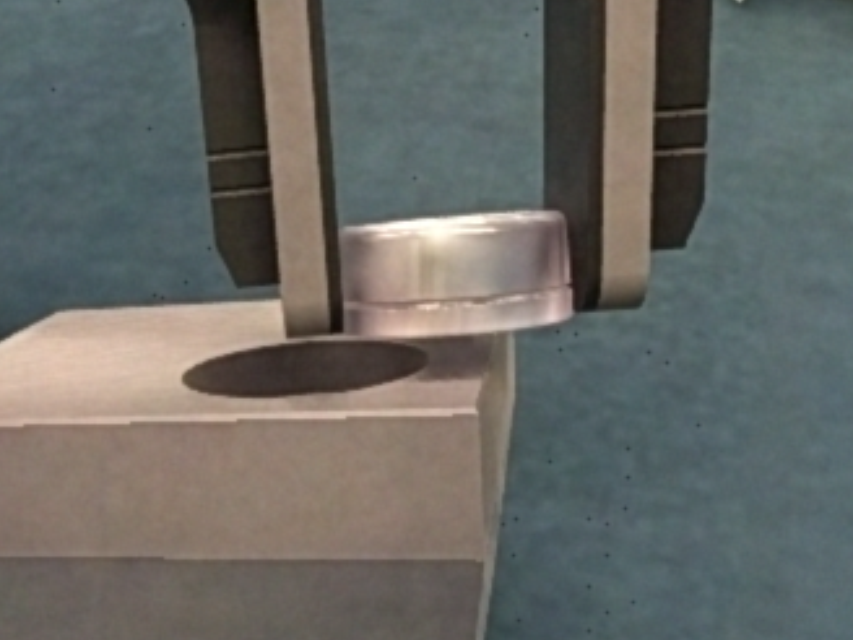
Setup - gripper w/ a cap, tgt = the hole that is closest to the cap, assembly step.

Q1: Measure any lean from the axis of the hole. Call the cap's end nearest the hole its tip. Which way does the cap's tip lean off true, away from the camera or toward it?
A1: Toward
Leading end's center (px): [451, 323]
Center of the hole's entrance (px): [304, 366]
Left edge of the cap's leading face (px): [333, 332]
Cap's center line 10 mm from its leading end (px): [447, 238]
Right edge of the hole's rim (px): [429, 357]
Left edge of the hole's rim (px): [182, 375]
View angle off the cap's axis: 84.4°
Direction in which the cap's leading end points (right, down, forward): [0.09, 0.98, 0.19]
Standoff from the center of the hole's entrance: 4.2 mm
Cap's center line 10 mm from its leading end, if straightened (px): [447, 239]
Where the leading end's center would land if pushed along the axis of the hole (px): [452, 358]
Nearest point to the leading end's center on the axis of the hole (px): [301, 333]
